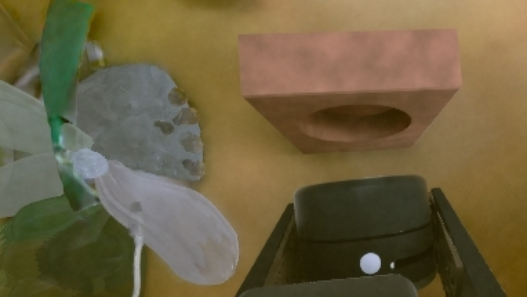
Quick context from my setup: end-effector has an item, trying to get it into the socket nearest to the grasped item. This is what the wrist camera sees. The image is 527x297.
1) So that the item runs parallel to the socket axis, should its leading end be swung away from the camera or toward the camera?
Away

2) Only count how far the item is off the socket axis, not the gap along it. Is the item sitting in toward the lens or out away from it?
in

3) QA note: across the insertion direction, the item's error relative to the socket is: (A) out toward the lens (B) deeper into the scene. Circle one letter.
A

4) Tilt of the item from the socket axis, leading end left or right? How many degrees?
Left, 2°

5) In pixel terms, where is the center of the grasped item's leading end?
(360, 181)

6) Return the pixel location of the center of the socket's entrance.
(356, 126)

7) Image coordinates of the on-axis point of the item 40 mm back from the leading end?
(370, 273)

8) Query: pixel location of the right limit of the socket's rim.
(410, 123)

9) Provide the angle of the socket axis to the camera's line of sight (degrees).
72°

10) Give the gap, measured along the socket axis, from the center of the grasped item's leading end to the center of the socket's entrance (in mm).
30.0 mm

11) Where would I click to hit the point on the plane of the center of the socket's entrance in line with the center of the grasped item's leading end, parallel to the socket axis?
(355, 111)
